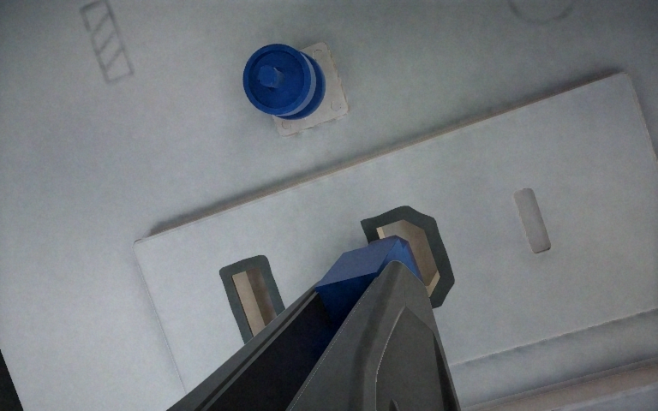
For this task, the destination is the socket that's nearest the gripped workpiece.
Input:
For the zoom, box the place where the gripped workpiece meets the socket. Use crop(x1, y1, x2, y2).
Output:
crop(330, 170, 490, 330)
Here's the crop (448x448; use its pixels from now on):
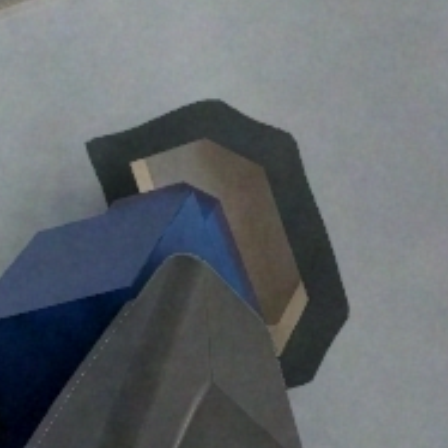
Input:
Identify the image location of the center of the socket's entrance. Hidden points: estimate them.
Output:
(226, 255)
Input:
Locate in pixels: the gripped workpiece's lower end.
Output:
(199, 287)
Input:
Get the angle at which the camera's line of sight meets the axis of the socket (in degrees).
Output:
11.3°
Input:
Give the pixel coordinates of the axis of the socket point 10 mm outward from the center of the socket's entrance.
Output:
(223, 282)
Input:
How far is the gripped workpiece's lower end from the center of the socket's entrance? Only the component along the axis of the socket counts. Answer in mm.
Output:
Can't tell exactly when looking along the axis: about 0 to 12 mm. A side view would settle it.
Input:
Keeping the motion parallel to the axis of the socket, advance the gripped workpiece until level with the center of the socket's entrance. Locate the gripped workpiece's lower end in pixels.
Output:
(202, 267)
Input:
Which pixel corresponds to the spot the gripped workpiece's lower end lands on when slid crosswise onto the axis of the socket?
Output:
(224, 274)
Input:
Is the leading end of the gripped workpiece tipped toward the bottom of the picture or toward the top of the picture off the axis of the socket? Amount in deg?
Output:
Up, 12.1°
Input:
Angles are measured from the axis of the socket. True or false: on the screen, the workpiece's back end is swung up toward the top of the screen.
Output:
False
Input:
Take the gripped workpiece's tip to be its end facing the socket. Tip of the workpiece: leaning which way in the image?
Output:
Right
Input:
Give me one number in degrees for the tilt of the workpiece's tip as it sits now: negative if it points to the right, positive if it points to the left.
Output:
-10.9°
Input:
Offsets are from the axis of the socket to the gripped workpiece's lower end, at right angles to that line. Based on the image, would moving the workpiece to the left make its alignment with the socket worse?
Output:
Yes
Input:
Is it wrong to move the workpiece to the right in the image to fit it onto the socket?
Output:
No
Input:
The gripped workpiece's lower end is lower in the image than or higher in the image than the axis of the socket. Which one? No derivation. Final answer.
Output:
Lower
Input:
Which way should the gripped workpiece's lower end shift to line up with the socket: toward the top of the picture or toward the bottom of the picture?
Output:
Up
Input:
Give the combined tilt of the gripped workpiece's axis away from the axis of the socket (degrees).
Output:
16.4°
